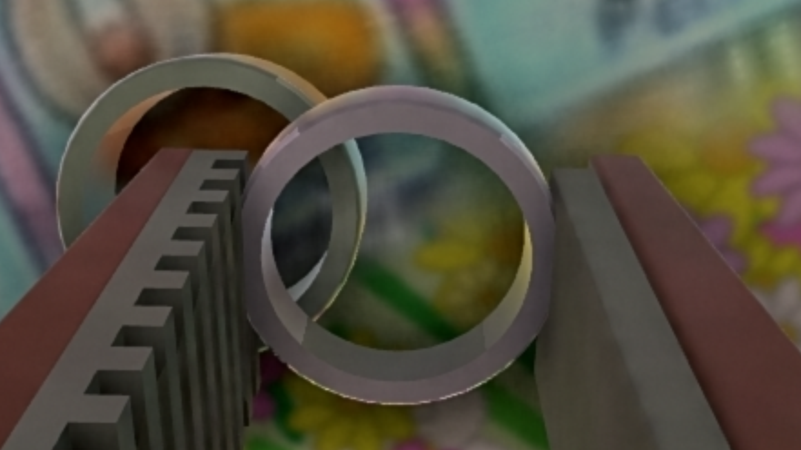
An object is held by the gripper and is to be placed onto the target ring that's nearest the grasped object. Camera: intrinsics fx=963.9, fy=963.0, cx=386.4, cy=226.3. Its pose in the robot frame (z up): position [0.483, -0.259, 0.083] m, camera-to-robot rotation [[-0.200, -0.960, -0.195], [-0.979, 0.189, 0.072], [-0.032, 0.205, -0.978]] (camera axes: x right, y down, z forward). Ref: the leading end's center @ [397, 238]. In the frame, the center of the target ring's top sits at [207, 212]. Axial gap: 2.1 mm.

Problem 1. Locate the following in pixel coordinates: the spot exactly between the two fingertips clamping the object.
[397, 271]

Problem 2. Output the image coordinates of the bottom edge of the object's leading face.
[397, 376]

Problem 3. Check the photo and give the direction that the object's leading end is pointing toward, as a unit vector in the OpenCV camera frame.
[0.03, -0.36, 0.93]

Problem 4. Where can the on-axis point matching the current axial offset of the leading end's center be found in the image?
[201, 218]

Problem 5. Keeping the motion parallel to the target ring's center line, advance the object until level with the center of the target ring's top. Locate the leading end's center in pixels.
[397, 232]

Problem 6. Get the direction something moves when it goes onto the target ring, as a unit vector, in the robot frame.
[0.00, 0.00, -1.00]

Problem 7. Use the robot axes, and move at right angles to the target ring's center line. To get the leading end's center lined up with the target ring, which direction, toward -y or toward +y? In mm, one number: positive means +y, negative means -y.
14

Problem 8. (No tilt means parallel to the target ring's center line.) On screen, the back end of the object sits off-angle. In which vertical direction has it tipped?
Down

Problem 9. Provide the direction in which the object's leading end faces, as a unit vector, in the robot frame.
[0.16, -0.03, -0.99]

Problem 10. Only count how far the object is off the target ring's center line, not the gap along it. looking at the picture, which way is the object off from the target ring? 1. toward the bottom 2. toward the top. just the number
1

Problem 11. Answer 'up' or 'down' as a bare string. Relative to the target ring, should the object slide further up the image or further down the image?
up
